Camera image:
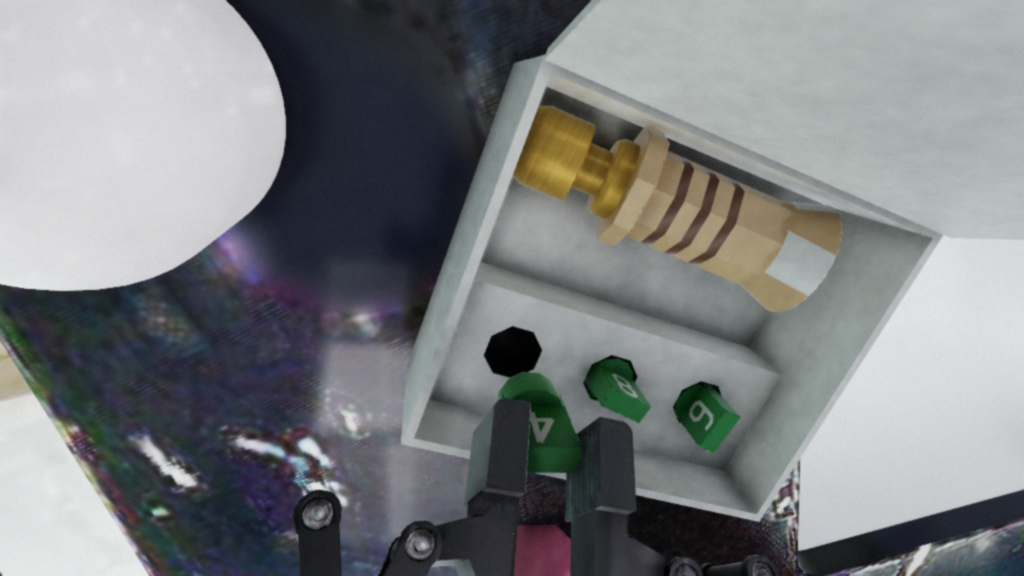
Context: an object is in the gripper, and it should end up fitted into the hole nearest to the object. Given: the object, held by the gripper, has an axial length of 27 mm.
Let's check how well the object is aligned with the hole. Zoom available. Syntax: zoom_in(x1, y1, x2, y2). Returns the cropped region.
zoom_in(410, 280, 630, 500)
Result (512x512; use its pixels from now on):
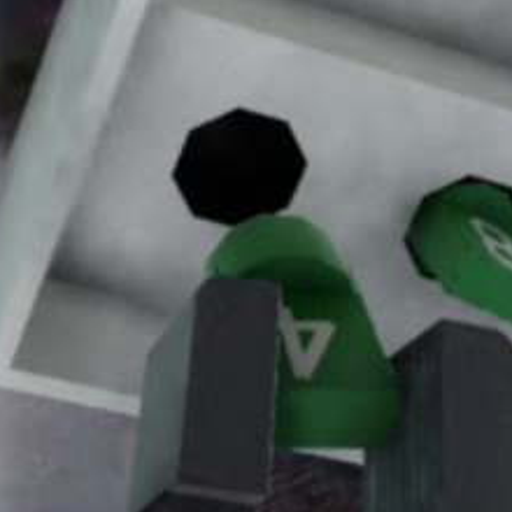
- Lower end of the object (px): x=271, y=268
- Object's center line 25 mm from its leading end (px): x=311, y=406
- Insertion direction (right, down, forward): [-0.15, -0.35, 0.92]
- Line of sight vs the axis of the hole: 29 deg
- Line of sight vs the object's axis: 32 deg
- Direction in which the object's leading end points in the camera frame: [-0.13, -0.33, 0.93]
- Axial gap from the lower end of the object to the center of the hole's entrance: 32 mm
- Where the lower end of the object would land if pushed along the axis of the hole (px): x=231, y=143
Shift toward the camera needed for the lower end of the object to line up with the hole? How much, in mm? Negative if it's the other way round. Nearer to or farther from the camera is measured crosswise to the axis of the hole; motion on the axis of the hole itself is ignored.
-4
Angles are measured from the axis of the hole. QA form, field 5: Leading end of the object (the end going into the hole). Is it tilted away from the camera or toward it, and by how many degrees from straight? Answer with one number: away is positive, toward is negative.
2°
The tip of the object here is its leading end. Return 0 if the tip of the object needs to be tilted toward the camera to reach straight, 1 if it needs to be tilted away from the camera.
0
